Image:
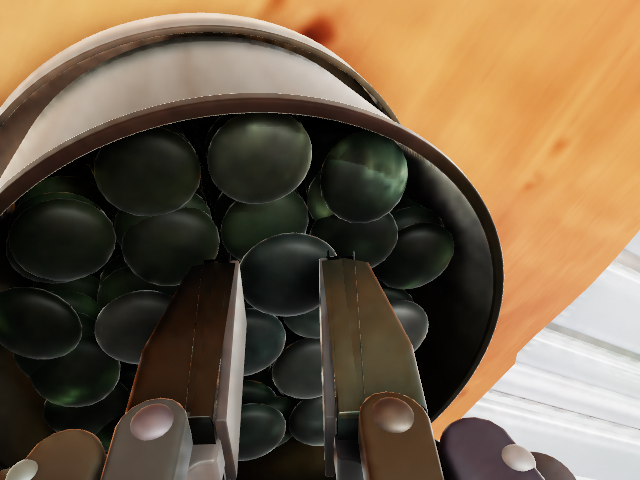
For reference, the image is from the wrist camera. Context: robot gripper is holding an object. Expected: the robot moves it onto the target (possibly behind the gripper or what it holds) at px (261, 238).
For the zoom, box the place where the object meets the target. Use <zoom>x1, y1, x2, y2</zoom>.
<zoom>160, 110, 370, 320</zoom>
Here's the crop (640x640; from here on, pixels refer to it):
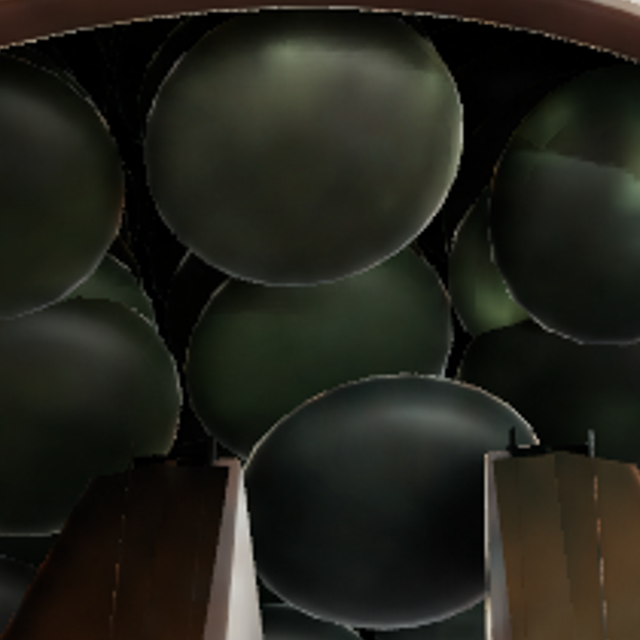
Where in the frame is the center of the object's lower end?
(391, 486)
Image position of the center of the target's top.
(310, 392)
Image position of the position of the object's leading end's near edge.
(353, 369)
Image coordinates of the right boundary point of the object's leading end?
(543, 447)
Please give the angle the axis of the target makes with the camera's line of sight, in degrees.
39°
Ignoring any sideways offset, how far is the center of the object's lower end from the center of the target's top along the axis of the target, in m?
0.0156 m
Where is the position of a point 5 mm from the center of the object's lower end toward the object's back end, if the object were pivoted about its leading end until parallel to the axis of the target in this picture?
(408, 534)
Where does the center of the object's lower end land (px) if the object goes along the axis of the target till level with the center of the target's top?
(344, 351)
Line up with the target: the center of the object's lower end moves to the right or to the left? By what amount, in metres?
left, 0.0033 m
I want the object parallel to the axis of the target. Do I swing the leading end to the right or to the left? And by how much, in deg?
left, 6°
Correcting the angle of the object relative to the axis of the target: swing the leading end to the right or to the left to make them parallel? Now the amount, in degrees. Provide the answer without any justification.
left, 6°
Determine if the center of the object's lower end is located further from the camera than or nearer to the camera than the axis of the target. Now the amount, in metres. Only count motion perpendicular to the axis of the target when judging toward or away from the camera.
nearer, 0.0025 m
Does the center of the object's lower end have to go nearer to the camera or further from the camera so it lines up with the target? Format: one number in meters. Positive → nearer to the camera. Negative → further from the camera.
-0.0025
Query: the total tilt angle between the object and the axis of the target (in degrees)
6°
